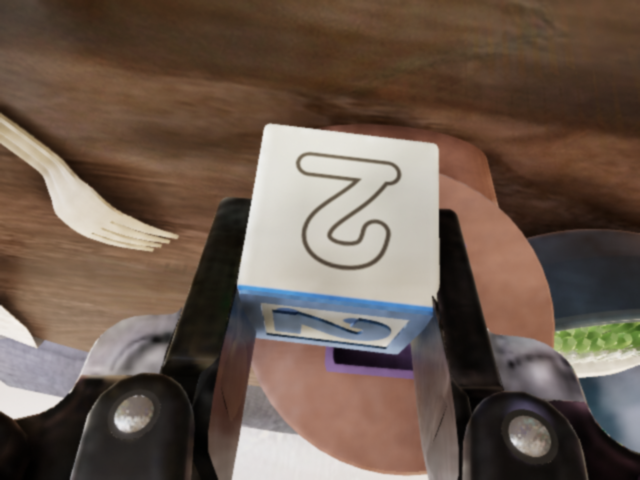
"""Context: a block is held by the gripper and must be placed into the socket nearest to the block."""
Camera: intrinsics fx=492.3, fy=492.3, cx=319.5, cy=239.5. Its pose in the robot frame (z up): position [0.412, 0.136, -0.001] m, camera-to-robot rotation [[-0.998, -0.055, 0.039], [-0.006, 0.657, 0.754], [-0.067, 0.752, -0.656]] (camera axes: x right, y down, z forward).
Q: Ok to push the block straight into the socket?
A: Not yet. Swing the block's rear end 2° left and 5° toward the bottom of the picture, pivoting on its leading end. Move the block 18.1 mm right and 1.2 mm toward the bottom of the picture. Then guide it straight in.

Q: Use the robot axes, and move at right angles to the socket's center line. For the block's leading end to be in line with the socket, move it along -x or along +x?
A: -x

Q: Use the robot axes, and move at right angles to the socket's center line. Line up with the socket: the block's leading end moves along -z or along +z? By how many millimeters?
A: -z, 0.1 mm

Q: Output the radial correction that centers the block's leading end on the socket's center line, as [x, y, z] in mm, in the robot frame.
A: [-18.1, 0.6, -0.1]

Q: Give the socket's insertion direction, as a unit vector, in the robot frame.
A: [0.03, 0.93, -0.36]

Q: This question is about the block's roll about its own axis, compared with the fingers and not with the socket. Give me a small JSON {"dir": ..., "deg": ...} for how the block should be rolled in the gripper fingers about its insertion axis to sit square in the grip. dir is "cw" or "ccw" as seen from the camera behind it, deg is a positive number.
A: {"dir": "ccw", "deg": 2}

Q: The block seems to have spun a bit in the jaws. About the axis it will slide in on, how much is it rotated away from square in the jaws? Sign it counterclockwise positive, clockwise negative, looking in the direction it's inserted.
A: -2°
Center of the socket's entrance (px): (398,303)
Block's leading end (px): (331,275)
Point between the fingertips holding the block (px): (335,243)
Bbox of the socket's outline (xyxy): [332, 238, 462, 374]
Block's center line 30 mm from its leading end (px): (345,208)
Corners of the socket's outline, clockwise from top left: (340,238), (459,247), (462,374), (332,365)
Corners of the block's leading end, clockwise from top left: (270,204), (402,218), (399,355), (249,339)
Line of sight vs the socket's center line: 16°
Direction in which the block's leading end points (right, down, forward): [-0.06, 0.42, 0.91]
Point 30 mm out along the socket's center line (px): (423,271)
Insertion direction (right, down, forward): [-0.01, 0.34, 0.94]

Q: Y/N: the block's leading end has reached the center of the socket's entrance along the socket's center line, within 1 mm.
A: No
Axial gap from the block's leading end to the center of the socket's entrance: 22.5 mm
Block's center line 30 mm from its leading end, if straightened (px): (337,223)
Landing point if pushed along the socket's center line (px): (328,298)
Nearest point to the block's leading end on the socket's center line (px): (415,281)
